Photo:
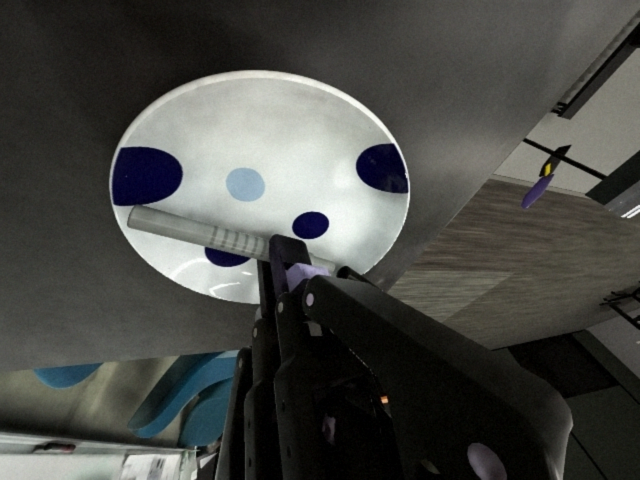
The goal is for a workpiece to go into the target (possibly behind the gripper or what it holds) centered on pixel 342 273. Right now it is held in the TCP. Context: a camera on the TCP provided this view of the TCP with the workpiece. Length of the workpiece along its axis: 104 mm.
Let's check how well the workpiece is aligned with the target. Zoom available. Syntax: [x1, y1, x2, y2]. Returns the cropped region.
[270, 210, 370, 310]
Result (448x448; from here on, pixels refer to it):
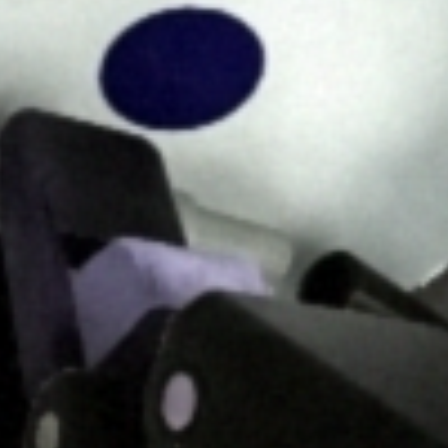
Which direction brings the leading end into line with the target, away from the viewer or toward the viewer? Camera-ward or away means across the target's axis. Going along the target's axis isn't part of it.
toward
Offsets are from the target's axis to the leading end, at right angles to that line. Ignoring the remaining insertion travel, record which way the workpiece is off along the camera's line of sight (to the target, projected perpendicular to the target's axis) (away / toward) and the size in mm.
Away, 5.8 mm
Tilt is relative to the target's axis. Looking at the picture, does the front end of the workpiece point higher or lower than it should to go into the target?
higher
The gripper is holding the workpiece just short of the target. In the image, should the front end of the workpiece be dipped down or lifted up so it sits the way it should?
down
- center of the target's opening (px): [325, 285]
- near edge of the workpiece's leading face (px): [288, 266]
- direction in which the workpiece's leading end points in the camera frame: [0.79, 0.27, 0.55]
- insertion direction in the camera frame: [0.71, 0.52, 0.47]
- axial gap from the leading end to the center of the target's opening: 6.7 mm
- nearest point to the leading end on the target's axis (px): [295, 264]
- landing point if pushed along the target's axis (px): [302, 276]
